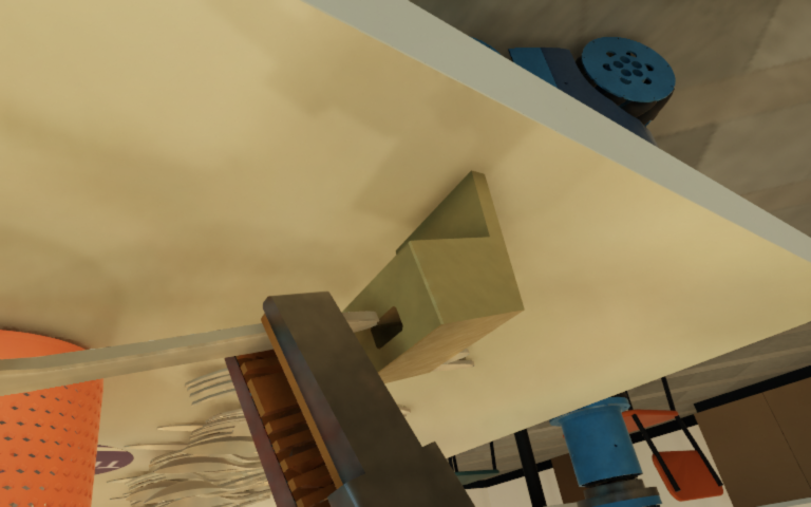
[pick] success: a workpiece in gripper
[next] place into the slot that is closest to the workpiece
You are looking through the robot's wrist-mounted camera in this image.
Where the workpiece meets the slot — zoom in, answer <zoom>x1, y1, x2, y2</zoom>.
<zoom>320, 250, 440, 370</zoom>
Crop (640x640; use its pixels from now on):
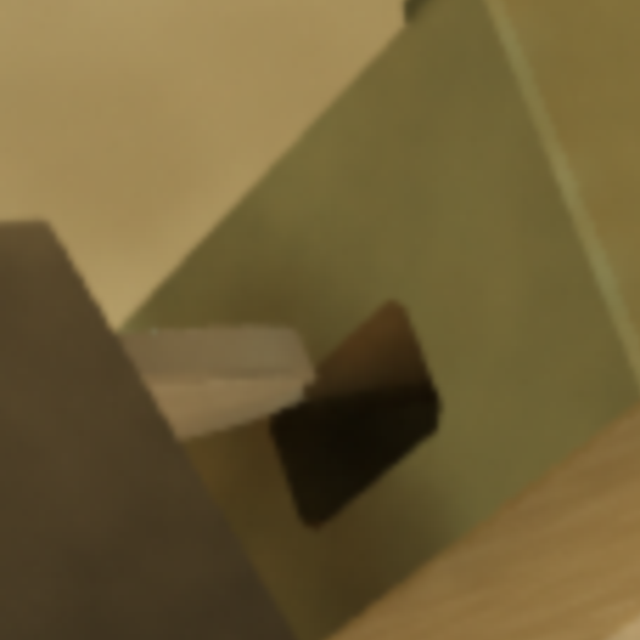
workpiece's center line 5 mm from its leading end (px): (227, 380)
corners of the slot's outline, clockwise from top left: (264, 414), (399, 289), (447, 421), (306, 538)
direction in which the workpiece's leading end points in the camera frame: [0.66, -0.02, 0.75]
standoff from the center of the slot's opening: 2.2 mm
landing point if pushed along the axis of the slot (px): (335, 363)
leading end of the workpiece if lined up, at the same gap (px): (315, 423)
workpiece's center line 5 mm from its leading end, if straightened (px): (215, 381)

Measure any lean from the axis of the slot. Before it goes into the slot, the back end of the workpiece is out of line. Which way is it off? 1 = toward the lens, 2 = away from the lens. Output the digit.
1

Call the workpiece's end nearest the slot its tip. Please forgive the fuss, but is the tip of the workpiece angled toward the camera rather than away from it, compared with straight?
No

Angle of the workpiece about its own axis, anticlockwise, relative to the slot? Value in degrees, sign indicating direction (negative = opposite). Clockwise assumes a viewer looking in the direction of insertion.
+2
